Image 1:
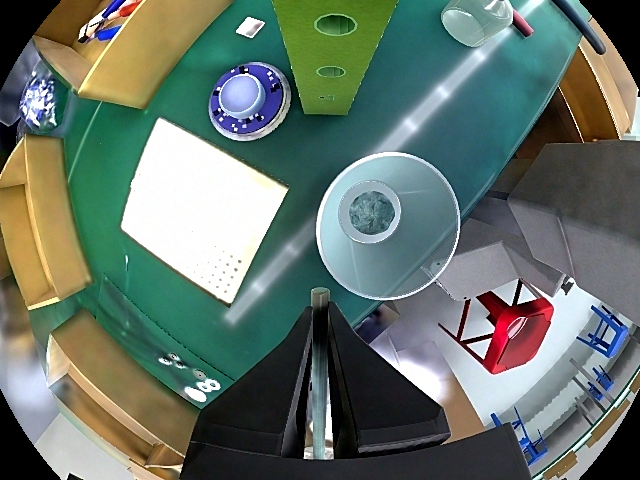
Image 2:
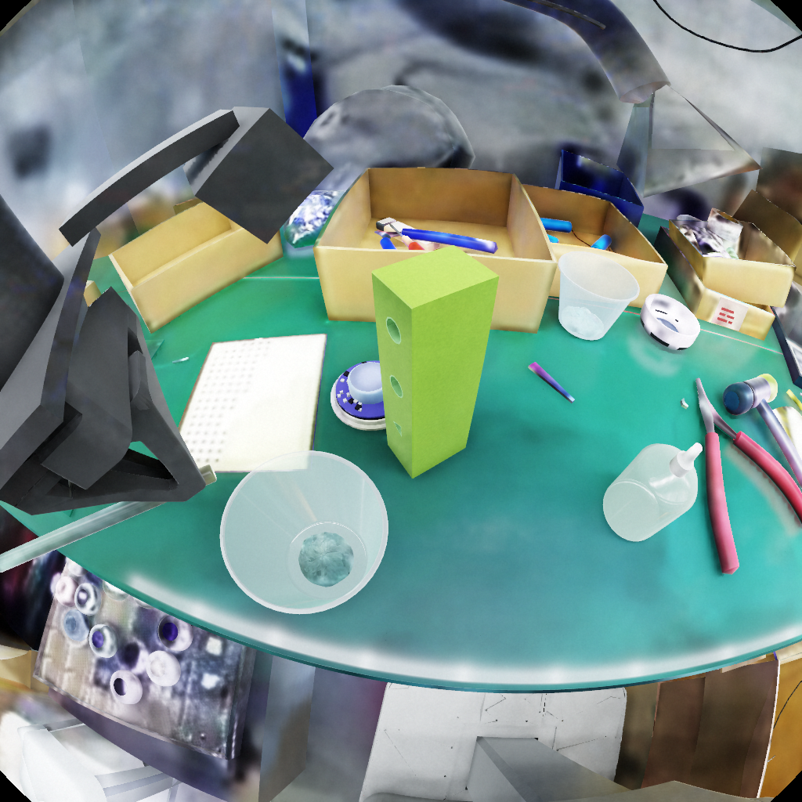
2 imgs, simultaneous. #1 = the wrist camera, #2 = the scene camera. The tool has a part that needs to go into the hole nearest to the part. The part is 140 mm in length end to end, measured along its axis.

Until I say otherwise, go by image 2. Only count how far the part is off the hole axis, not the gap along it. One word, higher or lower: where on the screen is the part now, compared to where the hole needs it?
higher

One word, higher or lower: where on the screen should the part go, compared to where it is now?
lower

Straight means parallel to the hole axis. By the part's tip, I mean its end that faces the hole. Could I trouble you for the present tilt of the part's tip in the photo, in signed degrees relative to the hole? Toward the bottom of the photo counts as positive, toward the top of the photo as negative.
+4°

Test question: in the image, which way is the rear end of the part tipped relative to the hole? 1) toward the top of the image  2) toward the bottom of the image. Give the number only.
1

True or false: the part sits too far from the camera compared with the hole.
True

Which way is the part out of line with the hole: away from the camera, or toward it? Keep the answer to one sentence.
It is out of line away from the camera.

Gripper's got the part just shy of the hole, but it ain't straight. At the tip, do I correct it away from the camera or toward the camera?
Toward

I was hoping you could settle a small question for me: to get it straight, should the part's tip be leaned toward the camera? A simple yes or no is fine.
Yes

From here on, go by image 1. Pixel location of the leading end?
[320, 289]

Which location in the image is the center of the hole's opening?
[331, 72]

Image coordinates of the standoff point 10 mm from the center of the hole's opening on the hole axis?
[330, 93]

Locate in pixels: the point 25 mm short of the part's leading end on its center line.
[320, 337]

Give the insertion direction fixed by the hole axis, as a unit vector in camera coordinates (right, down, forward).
[0.02, -0.97, -0.26]

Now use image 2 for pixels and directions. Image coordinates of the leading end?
[213, 472]

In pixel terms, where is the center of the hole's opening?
[396, 386]

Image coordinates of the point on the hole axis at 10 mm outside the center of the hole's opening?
[378, 395]

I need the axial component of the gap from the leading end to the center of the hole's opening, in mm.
94.6

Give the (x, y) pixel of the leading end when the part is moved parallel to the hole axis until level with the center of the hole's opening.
[393, 383]

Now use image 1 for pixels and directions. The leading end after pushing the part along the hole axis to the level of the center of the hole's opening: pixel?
[325, 71]
